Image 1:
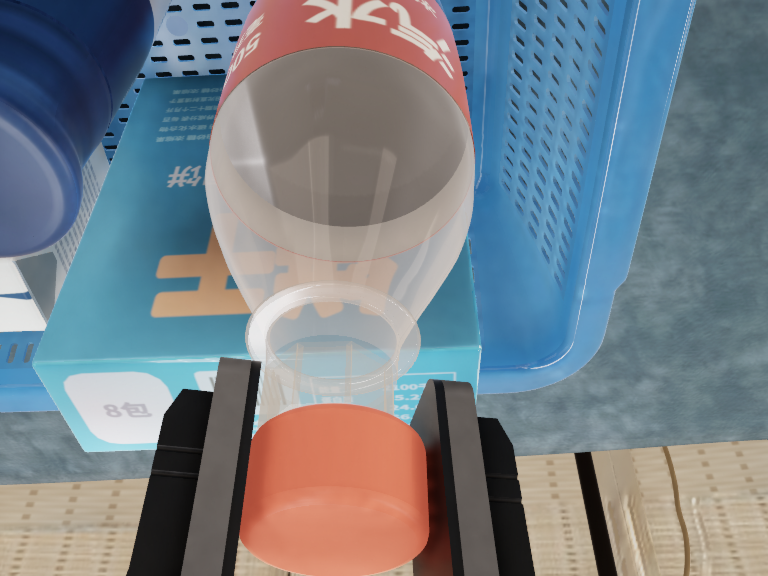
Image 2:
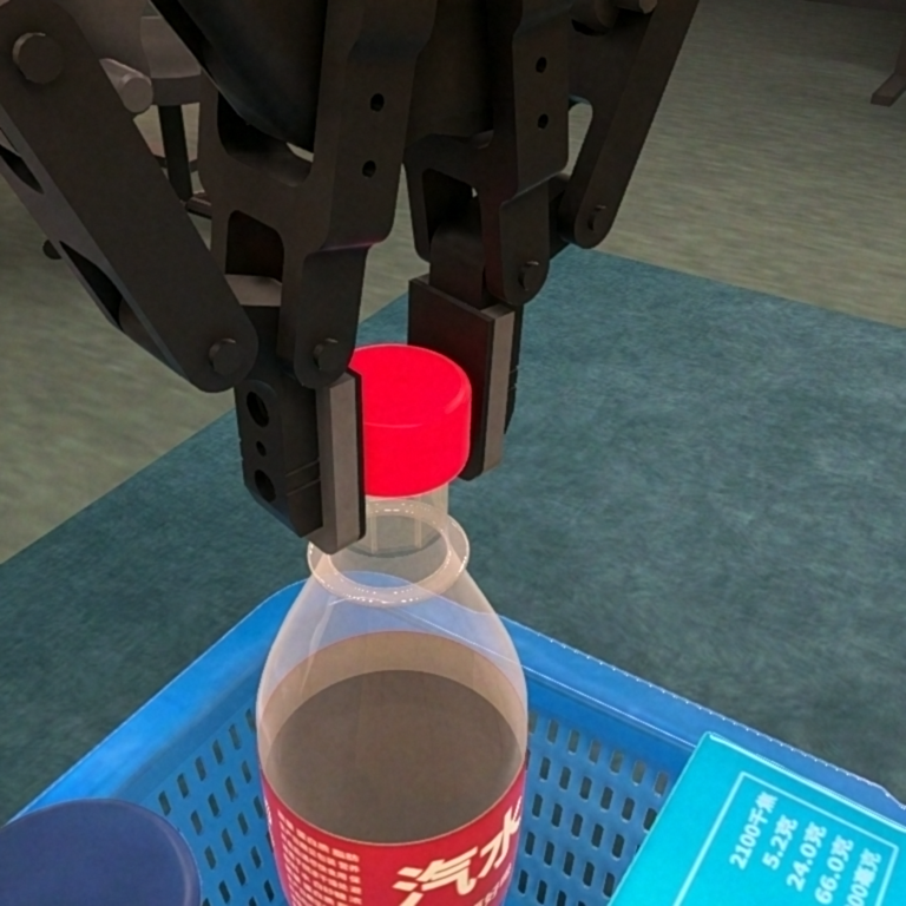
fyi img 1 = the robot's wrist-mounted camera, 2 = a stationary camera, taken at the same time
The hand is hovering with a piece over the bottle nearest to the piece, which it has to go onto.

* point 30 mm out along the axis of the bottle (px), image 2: (382, 325)
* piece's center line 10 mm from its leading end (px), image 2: (391, 411)
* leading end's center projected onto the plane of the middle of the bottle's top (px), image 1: (338, 442)
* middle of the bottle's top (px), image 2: (386, 463)
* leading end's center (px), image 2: (392, 454)
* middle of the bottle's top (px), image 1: (327, 442)
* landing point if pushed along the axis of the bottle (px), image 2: (392, 459)
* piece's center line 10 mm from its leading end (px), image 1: (335, 503)
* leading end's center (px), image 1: (338, 448)

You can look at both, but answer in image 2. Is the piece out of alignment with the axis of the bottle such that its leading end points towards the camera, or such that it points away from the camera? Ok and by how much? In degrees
1° away
